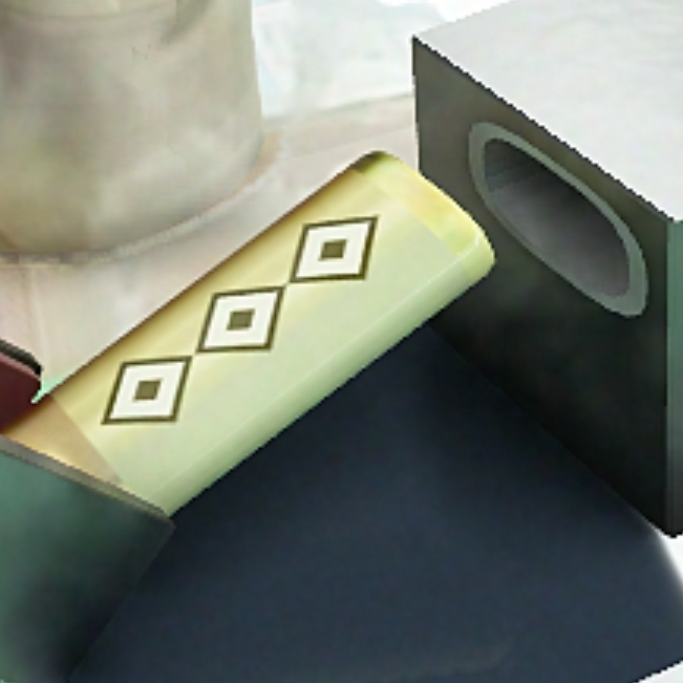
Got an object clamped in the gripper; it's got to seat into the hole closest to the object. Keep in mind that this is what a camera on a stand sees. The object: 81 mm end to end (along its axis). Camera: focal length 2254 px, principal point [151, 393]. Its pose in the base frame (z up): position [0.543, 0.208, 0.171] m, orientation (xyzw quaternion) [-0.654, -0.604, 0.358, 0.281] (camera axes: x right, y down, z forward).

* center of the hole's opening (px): [553, 216]
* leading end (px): [437, 202]
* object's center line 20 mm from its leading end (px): [292, 311]
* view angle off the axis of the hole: 62°
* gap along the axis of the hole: 7 mm
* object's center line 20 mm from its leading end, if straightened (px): [276, 263]
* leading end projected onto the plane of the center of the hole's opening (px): [489, 182]
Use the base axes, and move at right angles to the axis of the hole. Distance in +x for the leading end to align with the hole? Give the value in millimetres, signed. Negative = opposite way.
+11
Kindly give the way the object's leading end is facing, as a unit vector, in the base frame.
[-0.41, 0.85, 0.33]
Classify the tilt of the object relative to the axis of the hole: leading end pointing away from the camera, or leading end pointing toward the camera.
toward
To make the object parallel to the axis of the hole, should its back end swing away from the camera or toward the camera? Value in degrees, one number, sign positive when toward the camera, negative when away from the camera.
+12
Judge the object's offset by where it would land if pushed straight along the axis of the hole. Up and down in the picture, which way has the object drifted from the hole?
Up
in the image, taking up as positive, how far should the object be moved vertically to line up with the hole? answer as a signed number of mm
-6 mm
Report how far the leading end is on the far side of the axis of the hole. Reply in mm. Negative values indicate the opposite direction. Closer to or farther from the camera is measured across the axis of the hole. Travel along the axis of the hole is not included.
+11
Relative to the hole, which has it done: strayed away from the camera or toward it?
away
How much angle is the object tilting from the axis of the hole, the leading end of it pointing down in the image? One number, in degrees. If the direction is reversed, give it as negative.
-16
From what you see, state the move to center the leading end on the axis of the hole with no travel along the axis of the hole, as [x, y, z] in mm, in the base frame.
[11.2, 5.3, 1.9]
